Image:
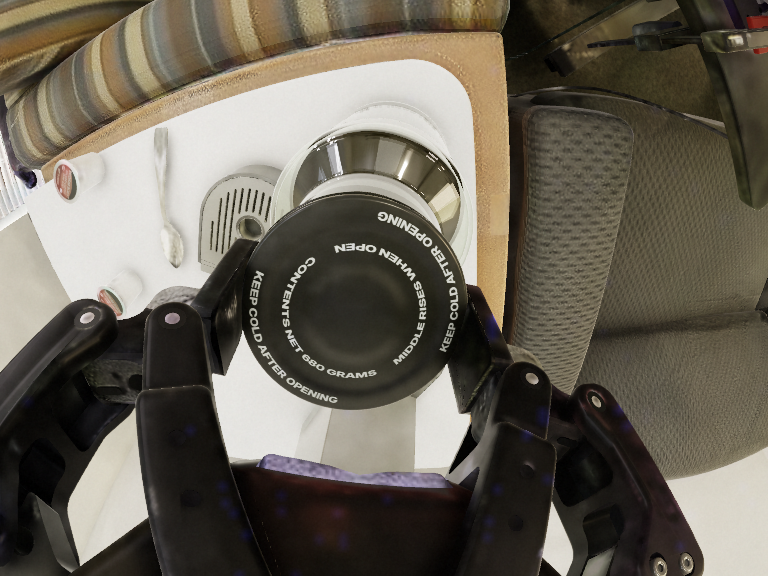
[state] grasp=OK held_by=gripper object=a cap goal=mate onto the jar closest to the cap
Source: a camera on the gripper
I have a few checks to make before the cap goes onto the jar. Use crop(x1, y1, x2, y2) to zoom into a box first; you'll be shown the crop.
crop(160, 40, 550, 430)
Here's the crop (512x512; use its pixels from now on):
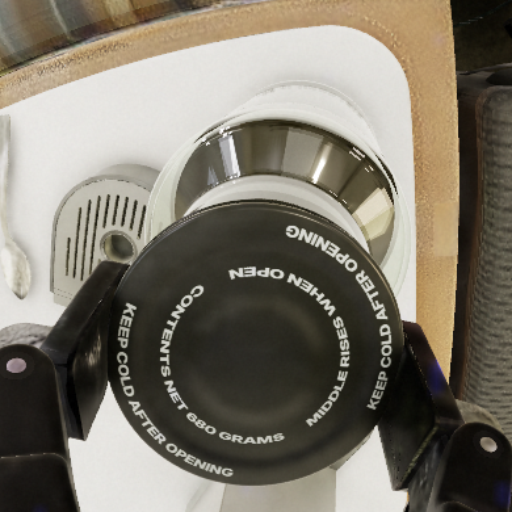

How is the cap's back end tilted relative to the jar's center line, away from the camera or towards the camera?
Towards

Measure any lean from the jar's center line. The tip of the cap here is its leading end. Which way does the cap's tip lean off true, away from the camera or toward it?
Away

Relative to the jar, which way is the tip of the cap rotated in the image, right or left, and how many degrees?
Left, 6 degrees

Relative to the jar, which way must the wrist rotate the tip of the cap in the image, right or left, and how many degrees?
Right, 6 degrees

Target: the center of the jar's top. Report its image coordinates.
[262, 297]

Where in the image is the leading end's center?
[254, 347]

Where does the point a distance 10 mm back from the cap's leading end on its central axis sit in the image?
[255, 363]

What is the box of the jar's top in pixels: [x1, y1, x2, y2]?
[157, 191, 374, 381]

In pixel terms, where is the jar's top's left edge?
[155, 272]

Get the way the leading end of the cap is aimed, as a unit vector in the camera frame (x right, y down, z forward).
[-0.11, -0.29, 0.95]

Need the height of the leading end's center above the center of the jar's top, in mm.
21

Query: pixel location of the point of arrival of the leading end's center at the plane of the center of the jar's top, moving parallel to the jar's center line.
[265, 299]

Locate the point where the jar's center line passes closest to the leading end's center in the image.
[251, 345]

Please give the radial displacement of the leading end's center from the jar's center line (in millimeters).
1
